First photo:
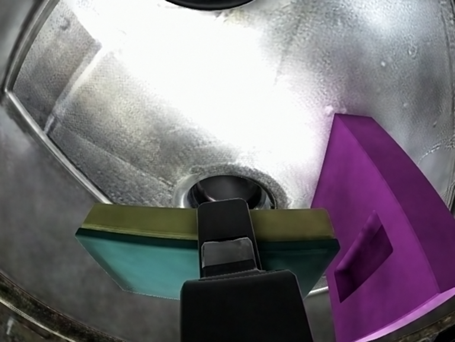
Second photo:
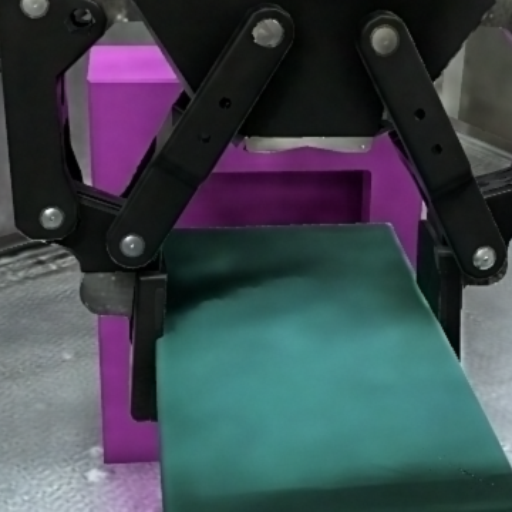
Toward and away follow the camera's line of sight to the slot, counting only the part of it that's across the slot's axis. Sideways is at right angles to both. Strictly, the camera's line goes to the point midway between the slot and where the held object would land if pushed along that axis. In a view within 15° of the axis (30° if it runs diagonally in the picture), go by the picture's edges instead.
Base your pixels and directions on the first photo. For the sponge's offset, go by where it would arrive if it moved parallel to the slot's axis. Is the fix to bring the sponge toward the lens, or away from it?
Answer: Toward the lens, 3.4 mm.
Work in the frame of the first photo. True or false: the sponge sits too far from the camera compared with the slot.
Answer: True
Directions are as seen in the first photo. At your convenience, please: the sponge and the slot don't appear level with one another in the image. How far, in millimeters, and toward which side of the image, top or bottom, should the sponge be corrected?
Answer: Toward the bottom, 4.0 mm
